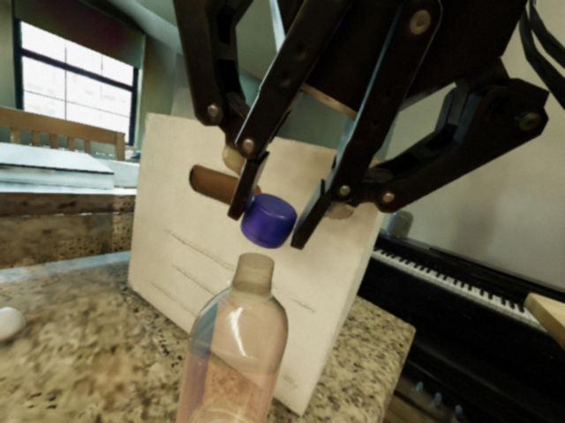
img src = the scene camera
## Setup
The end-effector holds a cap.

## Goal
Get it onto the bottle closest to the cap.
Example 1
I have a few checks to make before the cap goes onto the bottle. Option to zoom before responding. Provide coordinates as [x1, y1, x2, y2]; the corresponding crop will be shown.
[180, 150, 310, 280]
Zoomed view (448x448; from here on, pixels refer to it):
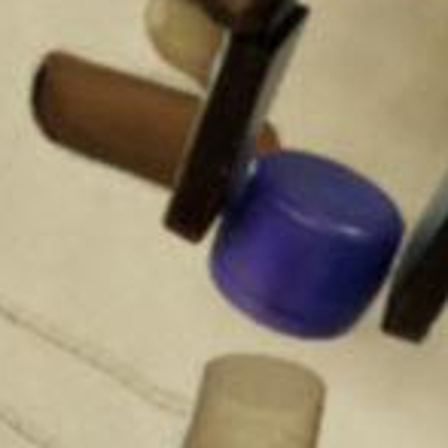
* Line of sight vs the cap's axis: 59 degrees
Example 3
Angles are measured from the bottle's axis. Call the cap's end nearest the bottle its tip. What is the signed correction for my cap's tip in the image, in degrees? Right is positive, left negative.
13°
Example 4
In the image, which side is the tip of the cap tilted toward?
Left
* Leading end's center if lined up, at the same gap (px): [285, 287]
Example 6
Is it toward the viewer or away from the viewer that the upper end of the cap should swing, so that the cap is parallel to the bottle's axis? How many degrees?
Away, 12 degrees
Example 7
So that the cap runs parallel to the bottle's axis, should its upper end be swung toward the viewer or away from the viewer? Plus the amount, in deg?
Away, 12 degrees
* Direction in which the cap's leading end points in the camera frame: [-0.42, 0.82, 0.39]
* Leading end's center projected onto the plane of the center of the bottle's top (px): [265, 378]
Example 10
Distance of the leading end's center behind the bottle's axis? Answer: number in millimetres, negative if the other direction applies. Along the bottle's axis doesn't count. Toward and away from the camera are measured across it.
0
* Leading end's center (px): [284, 287]
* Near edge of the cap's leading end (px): [270, 332]
